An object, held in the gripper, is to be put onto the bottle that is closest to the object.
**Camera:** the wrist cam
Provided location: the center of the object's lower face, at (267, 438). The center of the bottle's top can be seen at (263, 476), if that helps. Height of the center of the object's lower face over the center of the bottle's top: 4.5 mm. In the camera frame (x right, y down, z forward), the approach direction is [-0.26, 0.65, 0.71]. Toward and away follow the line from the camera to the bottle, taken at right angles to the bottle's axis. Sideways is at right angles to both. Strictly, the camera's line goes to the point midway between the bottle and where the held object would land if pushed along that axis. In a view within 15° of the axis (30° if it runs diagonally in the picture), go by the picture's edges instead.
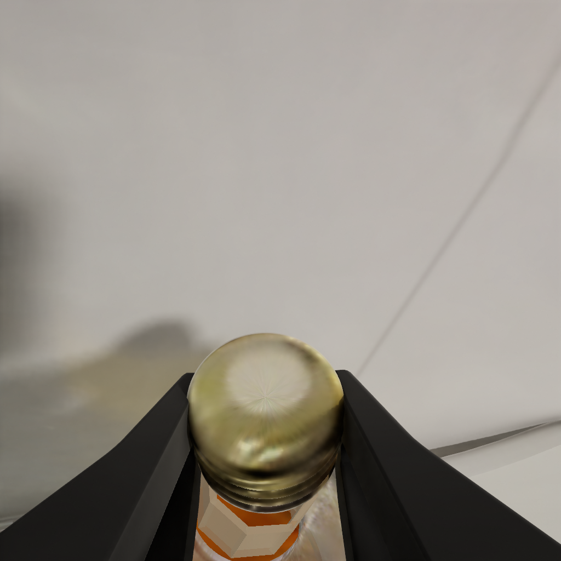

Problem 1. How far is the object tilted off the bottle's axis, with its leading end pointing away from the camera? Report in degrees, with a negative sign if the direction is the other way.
11

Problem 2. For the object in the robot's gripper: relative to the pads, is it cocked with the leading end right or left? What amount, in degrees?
left, 1°

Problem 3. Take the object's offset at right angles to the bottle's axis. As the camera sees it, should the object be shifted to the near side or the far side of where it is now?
the near side

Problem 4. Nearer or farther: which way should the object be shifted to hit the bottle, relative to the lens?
Nearer

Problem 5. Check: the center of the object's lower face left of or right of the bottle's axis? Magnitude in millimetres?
left, 2.9 mm

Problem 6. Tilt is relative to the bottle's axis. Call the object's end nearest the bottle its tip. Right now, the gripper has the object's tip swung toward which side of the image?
Right

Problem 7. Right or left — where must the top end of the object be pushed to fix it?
It must be pushed to the right.

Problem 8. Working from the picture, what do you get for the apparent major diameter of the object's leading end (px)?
143 px

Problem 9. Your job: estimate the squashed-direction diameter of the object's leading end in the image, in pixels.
139 px

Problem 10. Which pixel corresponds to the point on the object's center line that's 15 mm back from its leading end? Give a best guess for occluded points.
(268, 407)

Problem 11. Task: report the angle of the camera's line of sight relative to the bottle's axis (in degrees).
26°

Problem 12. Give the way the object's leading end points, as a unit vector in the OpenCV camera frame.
[-0.03, 0.59, 0.80]

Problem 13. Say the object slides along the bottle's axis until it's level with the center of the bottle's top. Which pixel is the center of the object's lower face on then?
(262, 448)

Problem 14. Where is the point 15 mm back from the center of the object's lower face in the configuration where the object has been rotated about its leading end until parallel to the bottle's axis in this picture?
(287, 401)
